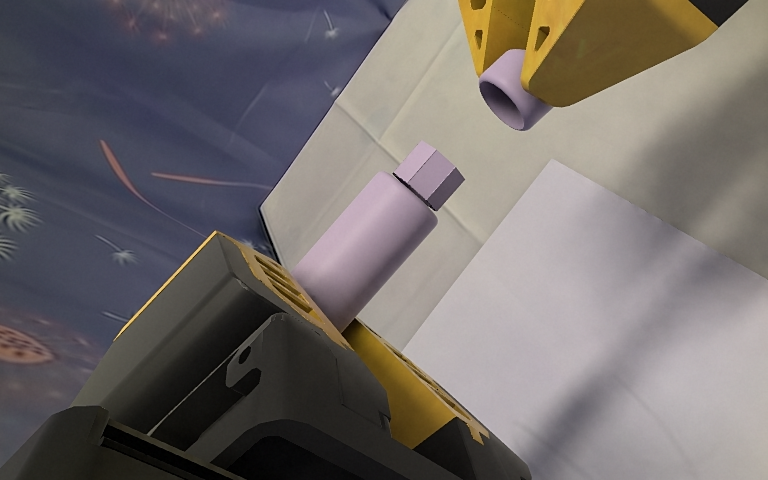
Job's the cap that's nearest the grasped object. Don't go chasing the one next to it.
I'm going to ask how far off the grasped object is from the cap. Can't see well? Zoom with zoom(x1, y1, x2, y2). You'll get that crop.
zoom(270, 0, 680, 410)
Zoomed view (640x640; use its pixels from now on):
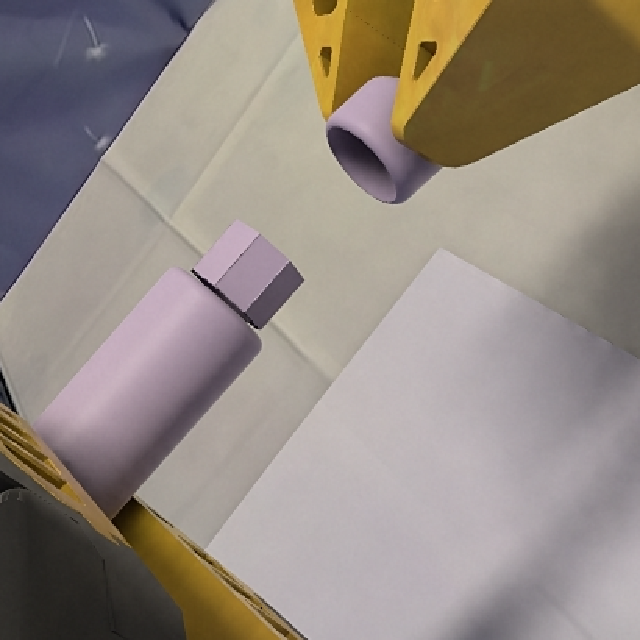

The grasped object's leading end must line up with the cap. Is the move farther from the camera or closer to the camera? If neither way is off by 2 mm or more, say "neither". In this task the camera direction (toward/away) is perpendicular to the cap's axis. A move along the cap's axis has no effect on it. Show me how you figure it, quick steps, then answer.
Leading end at (268, 251), cap at (361, 165)
Gap along the axis ≈ 26.2 mm
Pushed straight in, it lands at (379, 148)
Its miss has a component of 24.7 px closer to the camera
Scale that way ≈ 2.01 px/mm
Offset = 24.7 / 2.01 = 12.3 mm
So: farther

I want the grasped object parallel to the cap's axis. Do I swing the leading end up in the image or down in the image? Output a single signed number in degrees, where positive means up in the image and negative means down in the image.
-6
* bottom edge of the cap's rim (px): (394, 201)
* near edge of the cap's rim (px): (374, 152)
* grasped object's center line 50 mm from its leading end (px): (79, 465)
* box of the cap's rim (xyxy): [327, 126, 396, 202]
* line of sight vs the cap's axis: 71°
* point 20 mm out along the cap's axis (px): (283, 236)
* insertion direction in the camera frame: [0.74, -0.68, -0.01]
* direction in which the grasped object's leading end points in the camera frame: [0.66, -0.75, -0.04]
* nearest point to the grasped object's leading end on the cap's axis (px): (259, 259)
